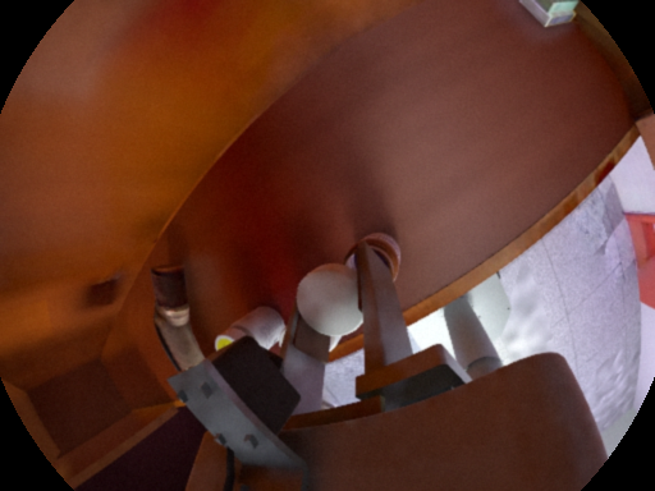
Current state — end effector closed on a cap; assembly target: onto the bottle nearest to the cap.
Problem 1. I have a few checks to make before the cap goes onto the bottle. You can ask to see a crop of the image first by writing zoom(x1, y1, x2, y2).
zoom(300, 220, 430, 350)
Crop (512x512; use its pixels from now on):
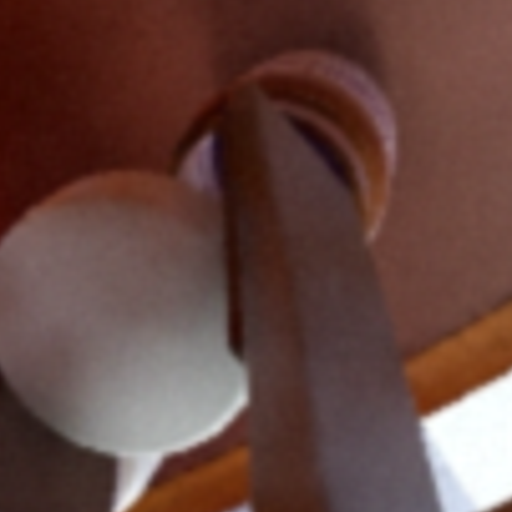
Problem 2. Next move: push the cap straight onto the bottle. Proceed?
Not yet. Tilt the cap's rear end 2 deg to the right and 3 deg toward the top of the picture, pivoting on its leading end. Move the cap 12.2 mm to the right and 7.9 mm toward the top of the picture. Then slide it straight on.
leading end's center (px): [140, 302]
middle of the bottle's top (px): [261, 210]
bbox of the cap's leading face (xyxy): [15, 169, 277, 421]
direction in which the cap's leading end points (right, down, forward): [0.35, -0.19, 0.92]
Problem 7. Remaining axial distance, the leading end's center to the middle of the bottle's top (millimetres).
Can't tell exactly at this size: roughly 15 to 30 mm. A closer look would settle it.
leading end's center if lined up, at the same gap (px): [232, 254]
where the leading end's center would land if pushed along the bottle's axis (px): [182, 252]
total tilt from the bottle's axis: 4 deg
